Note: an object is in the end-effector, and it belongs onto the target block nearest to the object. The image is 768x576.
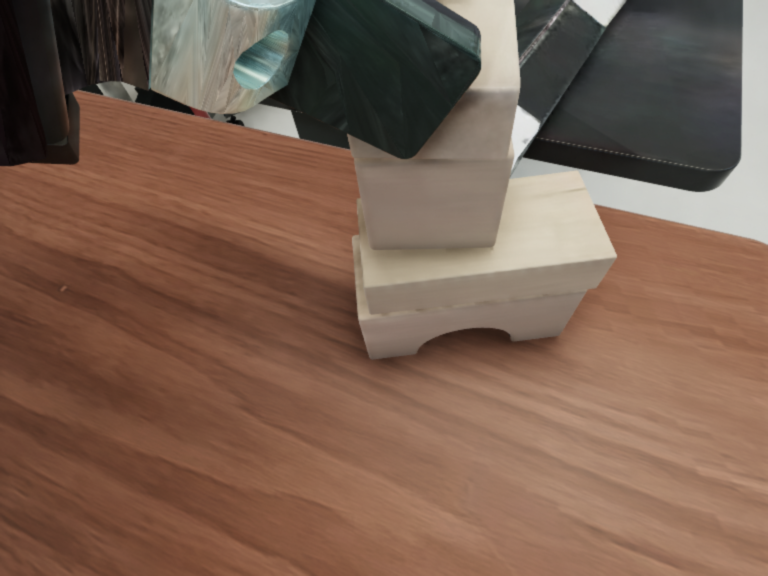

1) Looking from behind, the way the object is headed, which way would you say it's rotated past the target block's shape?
Clockwise.
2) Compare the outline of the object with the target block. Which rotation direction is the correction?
Counterclockwise
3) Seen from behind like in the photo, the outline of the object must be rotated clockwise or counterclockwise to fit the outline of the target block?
counterclockwise
